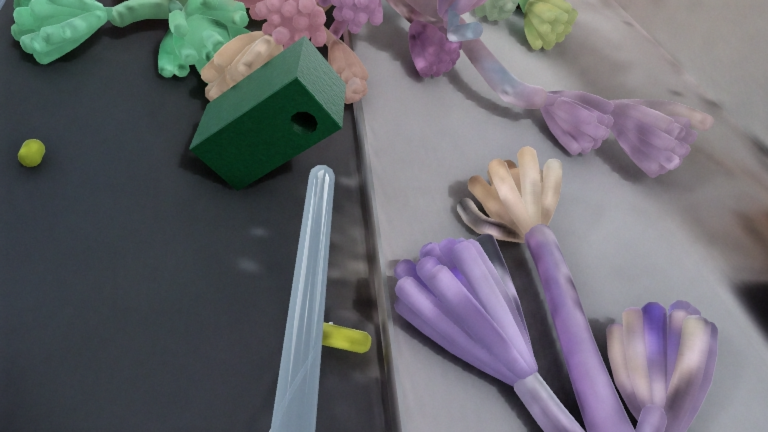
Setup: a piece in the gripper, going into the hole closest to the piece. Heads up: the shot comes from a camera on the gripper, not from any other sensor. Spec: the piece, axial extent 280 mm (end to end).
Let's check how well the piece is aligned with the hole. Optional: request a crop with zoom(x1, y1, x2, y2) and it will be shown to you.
zoom(190, 70, 400, 280)
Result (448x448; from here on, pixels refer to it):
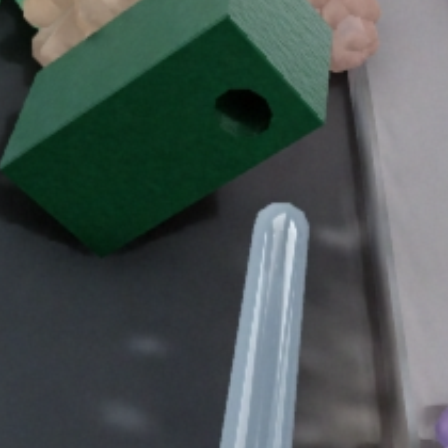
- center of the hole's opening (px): x=242, y=113
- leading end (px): x=282, y=217
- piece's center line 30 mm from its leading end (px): x=266, y=356
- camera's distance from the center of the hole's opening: 17.1 cm
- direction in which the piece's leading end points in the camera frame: [-0.03, -0.56, 0.83]
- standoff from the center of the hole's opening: 19.4 mm
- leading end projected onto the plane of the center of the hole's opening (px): x=293, y=130
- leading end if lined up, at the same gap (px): x=227, y=200

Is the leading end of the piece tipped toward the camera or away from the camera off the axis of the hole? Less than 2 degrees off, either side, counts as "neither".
away

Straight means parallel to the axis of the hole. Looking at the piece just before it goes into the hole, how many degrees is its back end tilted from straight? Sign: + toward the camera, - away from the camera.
+9°

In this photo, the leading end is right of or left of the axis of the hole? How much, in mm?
right, 7.2 mm

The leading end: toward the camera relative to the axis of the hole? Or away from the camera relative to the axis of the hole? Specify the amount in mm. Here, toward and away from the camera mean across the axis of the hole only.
away, 1.4 mm

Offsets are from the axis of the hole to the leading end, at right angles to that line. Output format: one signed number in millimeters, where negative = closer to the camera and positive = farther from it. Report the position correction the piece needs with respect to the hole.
-1.4
